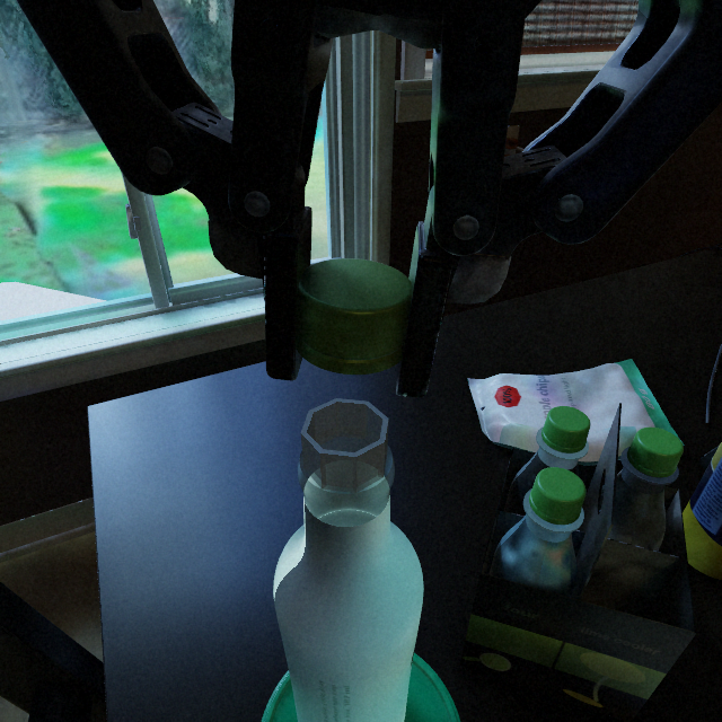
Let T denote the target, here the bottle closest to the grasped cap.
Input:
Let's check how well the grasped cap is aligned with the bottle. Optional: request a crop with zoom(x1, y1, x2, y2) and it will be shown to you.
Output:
zoom(240, 240, 530, 530)
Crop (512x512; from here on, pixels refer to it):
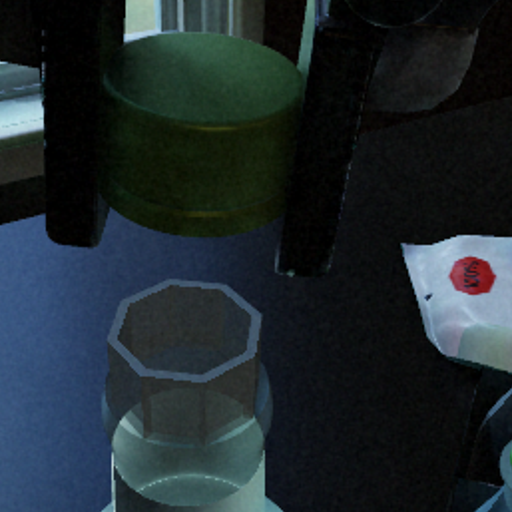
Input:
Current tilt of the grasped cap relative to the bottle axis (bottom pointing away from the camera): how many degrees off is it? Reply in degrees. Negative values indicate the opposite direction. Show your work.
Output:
If it were straight, the grasped cap would be seen about 58° from end-on
It's seen about 57° from end-on
Its top leans 58 - 57 = 1° nearer to the camera, so its bottom points further from the camera
So: 1
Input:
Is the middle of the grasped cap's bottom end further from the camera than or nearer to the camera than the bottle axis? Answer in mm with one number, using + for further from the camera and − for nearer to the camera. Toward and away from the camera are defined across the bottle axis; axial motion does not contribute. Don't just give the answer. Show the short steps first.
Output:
Bottom at [195, 178], bottle at [185, 327]
Gap along the axis ≈ 19.3 mm
Pushed straight on, it lands at [196, 287]
Its miss has a component of 39.2 px further from the camera
Scale that way ≈ 4.48 px/mm
Offset = 39.2 / 4.48 = 8.8 mm
So: 8.8
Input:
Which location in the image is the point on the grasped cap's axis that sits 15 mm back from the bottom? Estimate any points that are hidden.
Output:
[203, 80]
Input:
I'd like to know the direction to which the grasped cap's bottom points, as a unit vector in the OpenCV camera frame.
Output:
[-0.08, 0.81, 0.57]
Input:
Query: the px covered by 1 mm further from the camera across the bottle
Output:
4.7
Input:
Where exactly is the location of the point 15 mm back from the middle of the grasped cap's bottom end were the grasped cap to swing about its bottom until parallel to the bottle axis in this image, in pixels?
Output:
[194, 79]
